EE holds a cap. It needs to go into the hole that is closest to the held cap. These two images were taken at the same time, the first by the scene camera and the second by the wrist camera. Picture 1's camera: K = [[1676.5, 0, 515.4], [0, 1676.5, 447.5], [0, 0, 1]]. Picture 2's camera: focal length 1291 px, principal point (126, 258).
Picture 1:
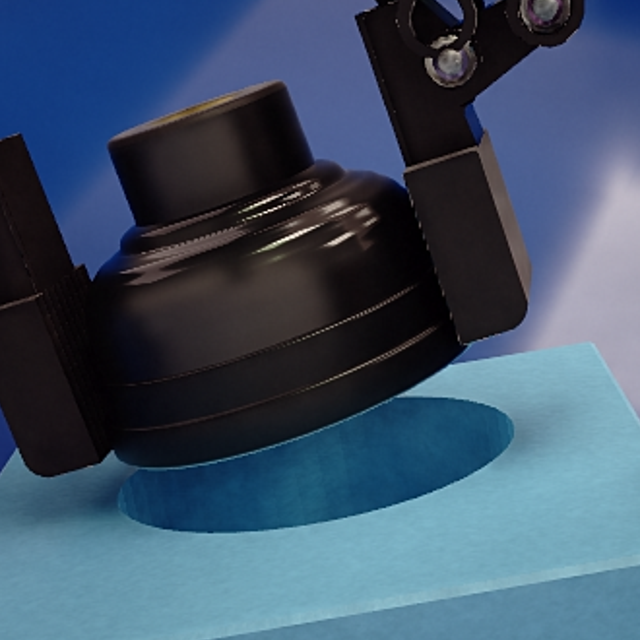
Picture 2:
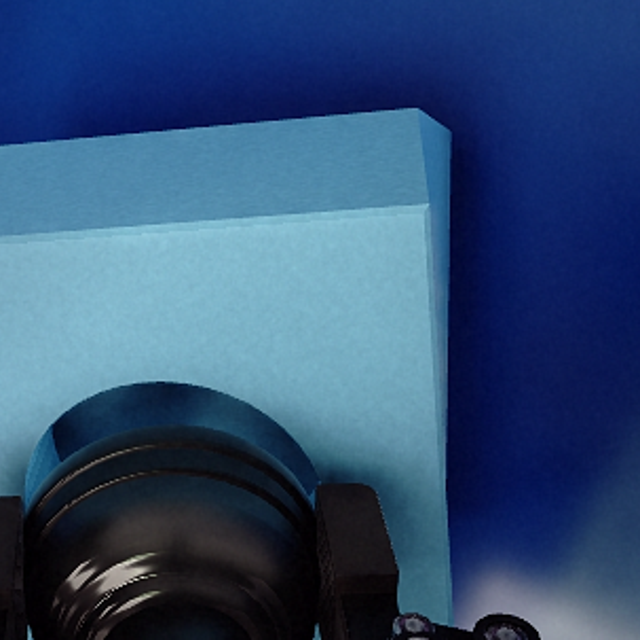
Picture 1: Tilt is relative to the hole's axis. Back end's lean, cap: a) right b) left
b
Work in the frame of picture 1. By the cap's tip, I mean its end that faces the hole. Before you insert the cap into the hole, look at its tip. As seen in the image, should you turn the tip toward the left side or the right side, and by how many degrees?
The left side, 10 degrees
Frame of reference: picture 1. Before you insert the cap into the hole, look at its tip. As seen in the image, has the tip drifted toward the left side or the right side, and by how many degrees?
The right side, 10 degrees
